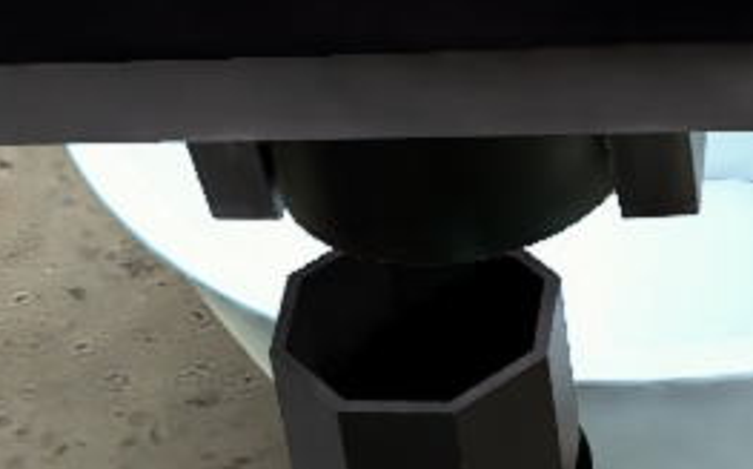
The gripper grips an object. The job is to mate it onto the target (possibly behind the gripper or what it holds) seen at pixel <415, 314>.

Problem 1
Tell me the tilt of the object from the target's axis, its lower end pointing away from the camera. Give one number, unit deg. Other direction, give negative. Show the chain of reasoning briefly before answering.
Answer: If it were straight, the object would be seen about 50° from end-on
It's seen about 56° from end-on
Its rear end leans 56 - 50 = 6° farther from the camera, so its lower end points closer to the camera
=> -6

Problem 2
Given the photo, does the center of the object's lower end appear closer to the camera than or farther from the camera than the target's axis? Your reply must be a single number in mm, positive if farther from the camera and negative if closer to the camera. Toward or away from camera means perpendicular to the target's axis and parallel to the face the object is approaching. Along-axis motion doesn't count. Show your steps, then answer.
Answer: Lower end at (455, 163), target at (415, 314)
Gap along the axis ≈ 11.6 mm
Pushed straight on, it lands at (468, 253)
Its miss has a component of 51.3 px farther from the camera
Scale that way ≈ 6.85 px/mm
Offset = 51.3 / 6.85 = 7.5 mm
=> +7.5

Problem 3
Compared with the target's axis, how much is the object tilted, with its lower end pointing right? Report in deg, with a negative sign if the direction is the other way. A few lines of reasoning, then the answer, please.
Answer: Lower end at (455, 163)
10 mm back along its center line: (443, 75)
If it were straight, that would be at (443, 82)
The difference has a component of 1.7 px right
At about 10.73 px/mm, that's 1.7 / 10.73 = 0.2 mm
Its rear end leans asin(0.2 / 10) = 1° that way, so its lower end points left
=> -1
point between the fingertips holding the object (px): (462, 139)
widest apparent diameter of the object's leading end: 357 px
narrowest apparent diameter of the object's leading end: 198 px
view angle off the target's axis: 48°
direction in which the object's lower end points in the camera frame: [0.15, 0.80, 0.58]
